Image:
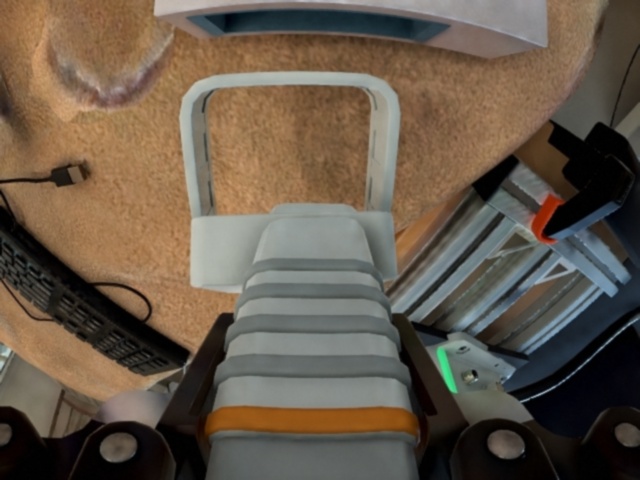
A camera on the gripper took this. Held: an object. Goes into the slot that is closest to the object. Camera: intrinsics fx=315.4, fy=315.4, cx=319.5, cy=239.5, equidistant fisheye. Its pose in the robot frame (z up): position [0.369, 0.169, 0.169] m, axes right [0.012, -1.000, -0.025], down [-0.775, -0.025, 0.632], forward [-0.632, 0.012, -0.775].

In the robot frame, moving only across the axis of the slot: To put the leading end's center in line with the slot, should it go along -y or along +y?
-y
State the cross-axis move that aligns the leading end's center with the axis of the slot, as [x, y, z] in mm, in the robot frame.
[-0.5, -9.3, -0.9]
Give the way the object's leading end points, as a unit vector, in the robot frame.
[0.98, 0.00, -0.18]
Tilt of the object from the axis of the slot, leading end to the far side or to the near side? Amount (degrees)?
5.7 deg to the near side
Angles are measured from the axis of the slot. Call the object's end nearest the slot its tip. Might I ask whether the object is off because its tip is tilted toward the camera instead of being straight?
Yes
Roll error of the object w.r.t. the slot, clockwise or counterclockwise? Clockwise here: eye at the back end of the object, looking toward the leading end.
Clockwise
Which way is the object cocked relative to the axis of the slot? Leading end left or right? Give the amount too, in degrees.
1.4 deg left
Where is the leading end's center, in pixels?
(289,72)
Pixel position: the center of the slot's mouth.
(318,21)
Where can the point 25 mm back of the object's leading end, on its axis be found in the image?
(289,138)
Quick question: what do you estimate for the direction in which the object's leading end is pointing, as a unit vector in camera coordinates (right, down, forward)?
[0.02, -0.88, -0.48]
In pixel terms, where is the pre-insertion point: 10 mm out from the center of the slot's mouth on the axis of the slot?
(317,46)
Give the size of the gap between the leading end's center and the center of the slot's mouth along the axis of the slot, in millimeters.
20
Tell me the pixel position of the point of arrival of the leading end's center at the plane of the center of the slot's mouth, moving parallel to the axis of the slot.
(292,20)
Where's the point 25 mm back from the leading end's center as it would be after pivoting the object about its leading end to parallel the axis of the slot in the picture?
(288,139)
